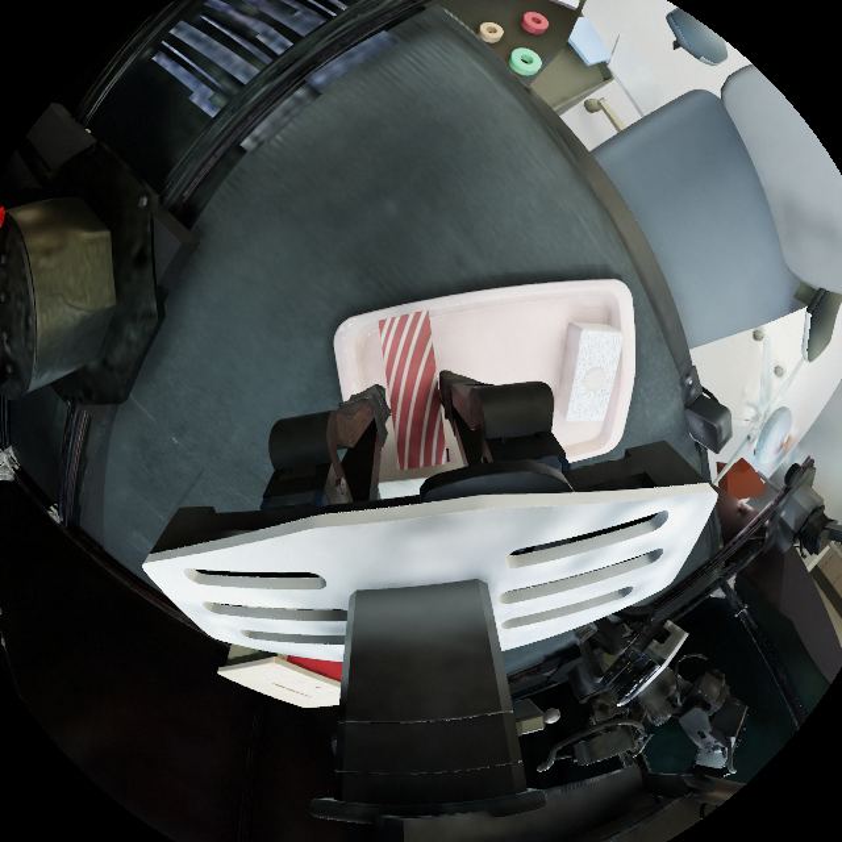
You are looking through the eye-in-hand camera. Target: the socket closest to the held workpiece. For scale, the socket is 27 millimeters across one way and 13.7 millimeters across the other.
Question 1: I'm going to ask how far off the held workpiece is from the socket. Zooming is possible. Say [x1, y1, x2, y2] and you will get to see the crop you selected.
[250, 280, 530, 560]
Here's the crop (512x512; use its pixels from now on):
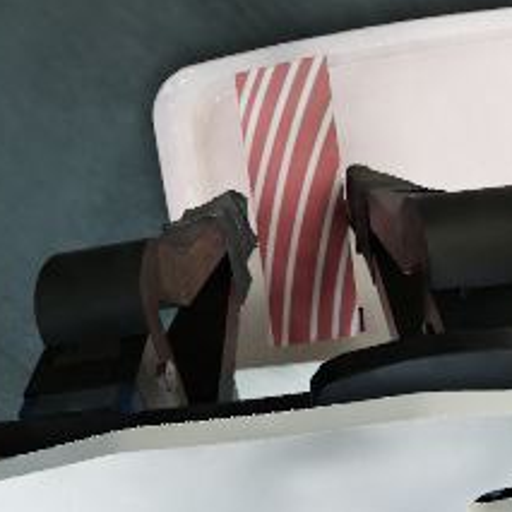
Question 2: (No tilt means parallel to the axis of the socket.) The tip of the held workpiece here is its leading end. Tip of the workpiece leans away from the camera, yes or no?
No
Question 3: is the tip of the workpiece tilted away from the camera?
no
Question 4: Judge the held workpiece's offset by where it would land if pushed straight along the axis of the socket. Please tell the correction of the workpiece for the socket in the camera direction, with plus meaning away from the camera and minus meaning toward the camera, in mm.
+14 mm
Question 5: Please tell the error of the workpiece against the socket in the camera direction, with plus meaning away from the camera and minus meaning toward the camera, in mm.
-14 mm
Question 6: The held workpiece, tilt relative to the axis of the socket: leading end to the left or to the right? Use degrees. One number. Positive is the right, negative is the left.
+0.8
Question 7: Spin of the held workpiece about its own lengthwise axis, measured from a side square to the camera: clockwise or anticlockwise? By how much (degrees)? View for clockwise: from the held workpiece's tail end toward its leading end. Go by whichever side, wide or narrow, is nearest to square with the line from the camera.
Clockwise, 0.9 degrees
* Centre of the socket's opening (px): (321, 324)
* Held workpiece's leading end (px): (317, 335)
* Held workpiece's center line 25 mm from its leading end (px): (304, 250)
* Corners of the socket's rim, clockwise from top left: (278, 317), (362, 306), (367, 331), (278, 342)
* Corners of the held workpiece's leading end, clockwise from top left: (275, 335), (357, 323), (361, 335), (274, 348)
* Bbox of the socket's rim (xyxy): [278, 306, 367, 342]
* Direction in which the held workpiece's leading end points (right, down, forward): [0.14, 0.97, 0.20]
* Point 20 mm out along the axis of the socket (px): (314, 268)
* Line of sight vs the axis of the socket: 55.2 degrees
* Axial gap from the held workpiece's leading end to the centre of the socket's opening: 6 mm
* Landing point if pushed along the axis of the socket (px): (319, 352)
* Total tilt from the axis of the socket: 16.7 degrees
